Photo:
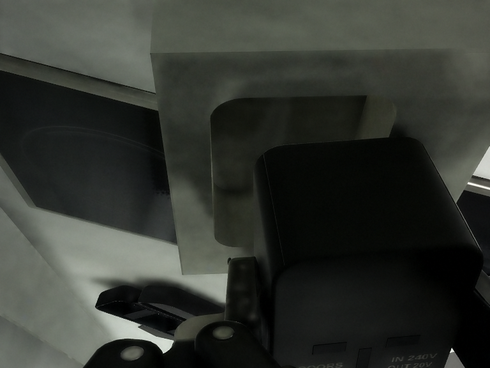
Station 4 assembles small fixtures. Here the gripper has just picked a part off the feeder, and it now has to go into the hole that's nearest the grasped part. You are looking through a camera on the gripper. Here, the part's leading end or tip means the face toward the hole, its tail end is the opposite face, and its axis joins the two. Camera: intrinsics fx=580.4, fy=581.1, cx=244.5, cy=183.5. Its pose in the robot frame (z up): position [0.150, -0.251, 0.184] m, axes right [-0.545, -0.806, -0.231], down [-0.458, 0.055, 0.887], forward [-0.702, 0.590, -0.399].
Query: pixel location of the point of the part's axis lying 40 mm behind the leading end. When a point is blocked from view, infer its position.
(363, 352)
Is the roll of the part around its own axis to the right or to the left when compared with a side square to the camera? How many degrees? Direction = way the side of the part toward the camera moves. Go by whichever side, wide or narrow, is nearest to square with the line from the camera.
Right, 16°
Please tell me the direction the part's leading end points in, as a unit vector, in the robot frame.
[-0.18, 0.49, -0.86]
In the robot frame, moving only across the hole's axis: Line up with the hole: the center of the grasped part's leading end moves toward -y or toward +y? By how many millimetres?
+y, 3.4 mm
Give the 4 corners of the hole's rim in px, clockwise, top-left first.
(208, 98), (403, 94), (350, 243), (214, 248)
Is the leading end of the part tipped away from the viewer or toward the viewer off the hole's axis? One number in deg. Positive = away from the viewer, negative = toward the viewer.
14
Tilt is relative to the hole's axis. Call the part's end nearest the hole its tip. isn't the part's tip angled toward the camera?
no
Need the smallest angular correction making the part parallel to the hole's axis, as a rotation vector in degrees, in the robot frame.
[-10, -10, -3]
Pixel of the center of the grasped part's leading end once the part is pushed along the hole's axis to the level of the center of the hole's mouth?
(325, 201)
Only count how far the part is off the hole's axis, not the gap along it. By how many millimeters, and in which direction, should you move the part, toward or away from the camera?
12.2 mm toward the camera
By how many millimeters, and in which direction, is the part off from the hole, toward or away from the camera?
12.2 mm away from the camera
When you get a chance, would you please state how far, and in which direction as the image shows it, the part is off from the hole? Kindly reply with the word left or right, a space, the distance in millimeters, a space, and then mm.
right 9.3 mm
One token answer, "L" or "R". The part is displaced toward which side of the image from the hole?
R
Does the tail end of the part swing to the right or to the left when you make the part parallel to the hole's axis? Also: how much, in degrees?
Left, 5°
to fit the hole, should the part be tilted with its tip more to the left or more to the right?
right
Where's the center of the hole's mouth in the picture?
(292, 184)
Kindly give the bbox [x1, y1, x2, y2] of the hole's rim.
[208, 94, 403, 248]
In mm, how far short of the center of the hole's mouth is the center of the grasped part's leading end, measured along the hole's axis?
13.3 mm
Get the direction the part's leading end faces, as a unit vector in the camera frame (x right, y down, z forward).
[-0.10, -0.65, 0.75]
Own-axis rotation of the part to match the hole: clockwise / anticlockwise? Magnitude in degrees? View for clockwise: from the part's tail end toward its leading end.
Clockwise, 1°
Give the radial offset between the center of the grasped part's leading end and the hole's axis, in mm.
15.3 mm
